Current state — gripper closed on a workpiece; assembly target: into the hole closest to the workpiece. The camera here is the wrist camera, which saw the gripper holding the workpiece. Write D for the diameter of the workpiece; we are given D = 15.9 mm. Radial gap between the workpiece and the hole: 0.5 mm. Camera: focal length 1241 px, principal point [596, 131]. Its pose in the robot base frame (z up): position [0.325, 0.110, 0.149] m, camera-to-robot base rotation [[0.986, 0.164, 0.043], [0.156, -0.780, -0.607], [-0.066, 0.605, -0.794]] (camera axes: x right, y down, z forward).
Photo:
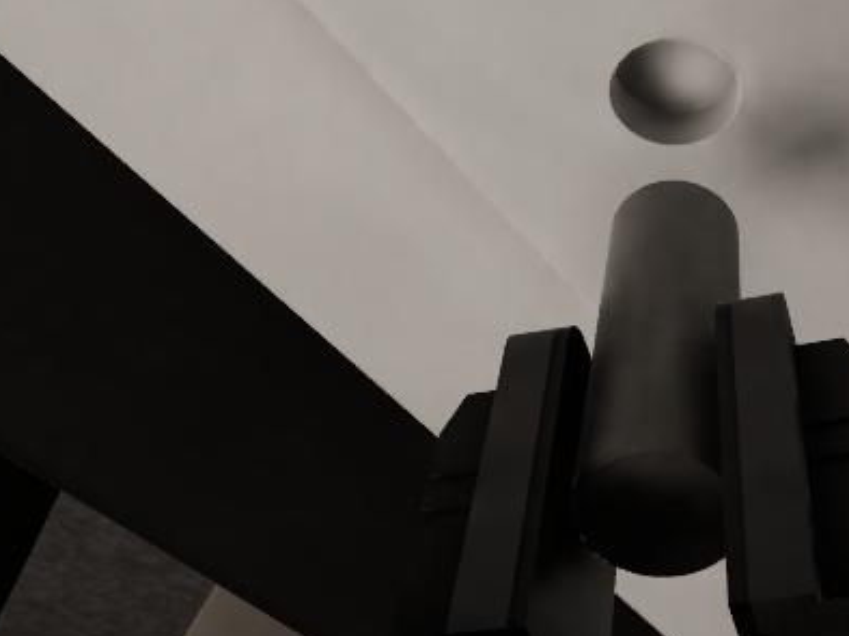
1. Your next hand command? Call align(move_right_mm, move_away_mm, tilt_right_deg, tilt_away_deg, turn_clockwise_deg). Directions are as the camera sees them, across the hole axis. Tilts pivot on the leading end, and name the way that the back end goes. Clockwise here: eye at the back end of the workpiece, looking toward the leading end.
align(-0.4, -9.1, 1, 11, 0)
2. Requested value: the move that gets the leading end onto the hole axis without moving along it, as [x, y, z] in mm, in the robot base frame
[-2.0, 8.9, 0.0]
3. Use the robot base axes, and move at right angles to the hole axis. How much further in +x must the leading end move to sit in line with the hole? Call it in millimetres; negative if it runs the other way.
-2.0
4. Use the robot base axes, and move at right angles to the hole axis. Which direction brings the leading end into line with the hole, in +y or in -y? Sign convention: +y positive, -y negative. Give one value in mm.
8.9
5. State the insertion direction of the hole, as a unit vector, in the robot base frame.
[0.00, 0.00, -1.00]
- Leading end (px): [674, 234]
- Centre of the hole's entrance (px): [675, 93]
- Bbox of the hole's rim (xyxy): [610, 39, 740, 145]
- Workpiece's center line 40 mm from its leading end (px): [661, 447]
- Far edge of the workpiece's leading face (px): [673, 287]
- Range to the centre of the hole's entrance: 16.5 cm
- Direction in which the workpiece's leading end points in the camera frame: [0.09, -0.44, 0.89]
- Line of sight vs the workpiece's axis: 31°
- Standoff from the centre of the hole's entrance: 17.5 mm
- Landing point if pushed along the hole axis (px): [676, 148]
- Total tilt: 11°
